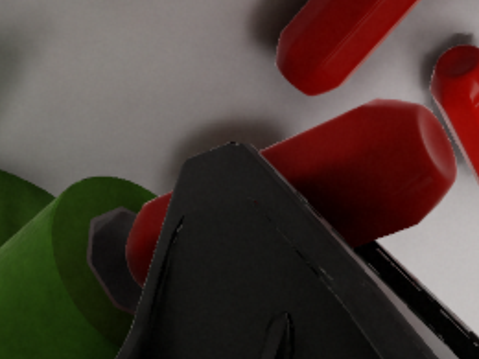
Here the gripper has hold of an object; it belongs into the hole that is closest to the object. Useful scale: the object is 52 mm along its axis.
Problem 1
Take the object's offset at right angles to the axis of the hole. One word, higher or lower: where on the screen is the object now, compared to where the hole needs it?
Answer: lower
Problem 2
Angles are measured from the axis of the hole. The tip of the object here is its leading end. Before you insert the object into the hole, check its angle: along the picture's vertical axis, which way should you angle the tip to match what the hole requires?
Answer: Down
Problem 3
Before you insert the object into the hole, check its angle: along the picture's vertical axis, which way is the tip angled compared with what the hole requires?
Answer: Up
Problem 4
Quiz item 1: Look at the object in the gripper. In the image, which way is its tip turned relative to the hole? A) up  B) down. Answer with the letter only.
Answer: A
